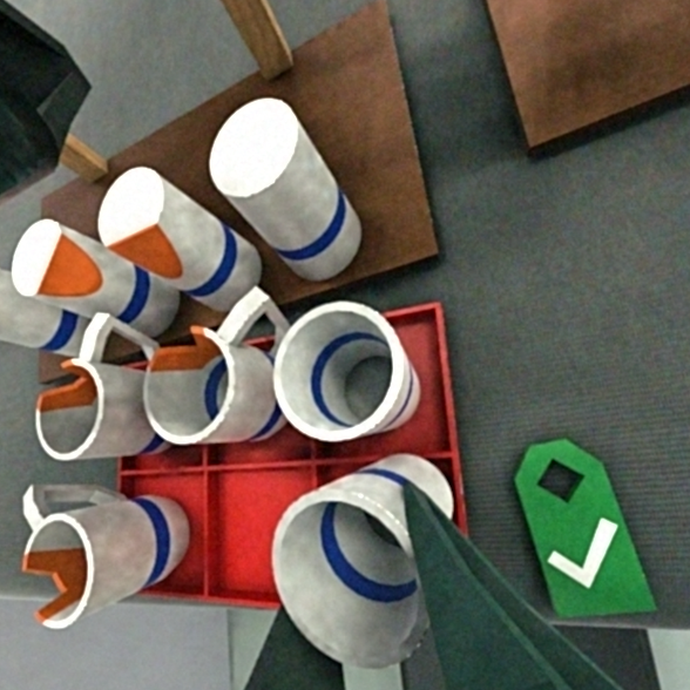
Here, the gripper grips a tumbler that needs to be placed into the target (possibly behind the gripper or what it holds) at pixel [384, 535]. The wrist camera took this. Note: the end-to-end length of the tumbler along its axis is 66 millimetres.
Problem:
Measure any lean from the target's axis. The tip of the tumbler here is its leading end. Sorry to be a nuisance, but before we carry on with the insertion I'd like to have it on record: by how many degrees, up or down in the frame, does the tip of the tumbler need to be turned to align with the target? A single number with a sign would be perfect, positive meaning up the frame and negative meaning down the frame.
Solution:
-8°

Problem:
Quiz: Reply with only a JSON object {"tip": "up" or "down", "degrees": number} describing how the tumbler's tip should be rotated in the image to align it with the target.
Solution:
{"tip": "down", "degrees": 8}

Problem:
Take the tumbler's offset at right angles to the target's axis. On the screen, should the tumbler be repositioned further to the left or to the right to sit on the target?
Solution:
It should be repositioned further to the left.

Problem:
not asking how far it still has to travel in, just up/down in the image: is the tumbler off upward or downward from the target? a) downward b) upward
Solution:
b

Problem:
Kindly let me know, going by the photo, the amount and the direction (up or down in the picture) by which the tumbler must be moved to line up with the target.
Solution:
Down, 20.4 mm

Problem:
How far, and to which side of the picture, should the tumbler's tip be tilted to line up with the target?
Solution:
6° to the left

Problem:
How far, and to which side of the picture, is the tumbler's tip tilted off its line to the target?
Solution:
6° to the right

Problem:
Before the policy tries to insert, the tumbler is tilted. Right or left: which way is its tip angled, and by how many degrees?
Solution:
Right, 6 degrees
